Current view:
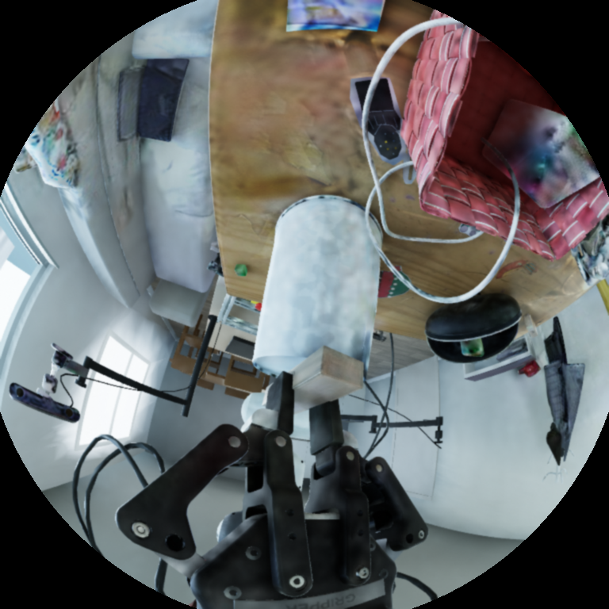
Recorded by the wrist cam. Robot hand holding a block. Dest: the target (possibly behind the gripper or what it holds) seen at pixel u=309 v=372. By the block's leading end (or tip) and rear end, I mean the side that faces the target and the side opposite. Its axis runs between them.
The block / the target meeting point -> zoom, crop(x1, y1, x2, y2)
crop(170, 180, 470, 480)
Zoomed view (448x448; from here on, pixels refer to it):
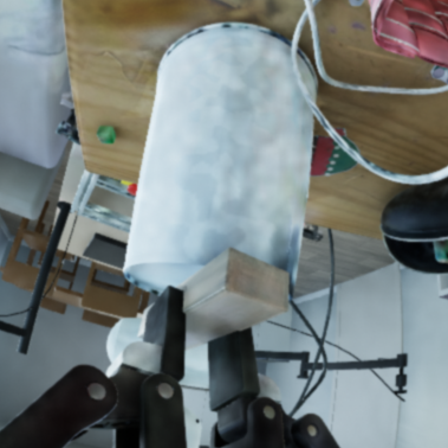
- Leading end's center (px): (204, 295)
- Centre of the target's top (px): (207, 287)
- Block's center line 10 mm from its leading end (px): (200, 318)
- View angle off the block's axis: 65.3°
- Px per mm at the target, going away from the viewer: 0.5
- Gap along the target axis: 9.5 mm
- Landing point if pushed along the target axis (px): (207, 273)
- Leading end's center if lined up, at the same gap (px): (204, 306)
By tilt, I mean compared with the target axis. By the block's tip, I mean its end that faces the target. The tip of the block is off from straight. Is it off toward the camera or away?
away
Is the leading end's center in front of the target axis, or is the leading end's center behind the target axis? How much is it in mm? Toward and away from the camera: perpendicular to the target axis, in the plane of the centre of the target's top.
Can't tell exactly from this view: somewhere between 31.0 mm in front and 20.0 mm in front. I'd look again from closer, or from another side.
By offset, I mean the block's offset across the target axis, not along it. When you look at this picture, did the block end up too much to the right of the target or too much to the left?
left
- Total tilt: 12.4°
